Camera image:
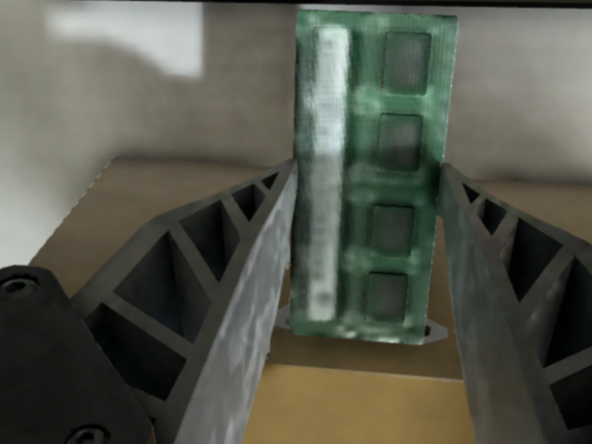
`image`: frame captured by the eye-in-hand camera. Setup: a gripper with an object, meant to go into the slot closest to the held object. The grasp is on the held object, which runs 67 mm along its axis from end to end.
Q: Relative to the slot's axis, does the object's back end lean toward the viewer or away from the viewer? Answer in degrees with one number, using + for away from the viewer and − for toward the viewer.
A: 9
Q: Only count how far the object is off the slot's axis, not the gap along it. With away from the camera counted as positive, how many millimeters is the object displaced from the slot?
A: -12 mm
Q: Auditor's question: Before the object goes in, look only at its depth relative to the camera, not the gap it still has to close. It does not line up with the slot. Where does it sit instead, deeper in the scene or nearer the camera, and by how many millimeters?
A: Nearer the camera, 12 mm
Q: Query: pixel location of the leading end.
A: (355, 338)
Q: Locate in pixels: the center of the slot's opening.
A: (356, 323)
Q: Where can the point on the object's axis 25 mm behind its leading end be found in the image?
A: (362, 230)
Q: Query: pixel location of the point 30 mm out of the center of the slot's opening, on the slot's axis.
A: (364, 213)
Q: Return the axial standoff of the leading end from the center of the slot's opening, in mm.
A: 6 mm
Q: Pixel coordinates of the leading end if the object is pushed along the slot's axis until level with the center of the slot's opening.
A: (353, 360)
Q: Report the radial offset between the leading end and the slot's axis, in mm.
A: 12 mm
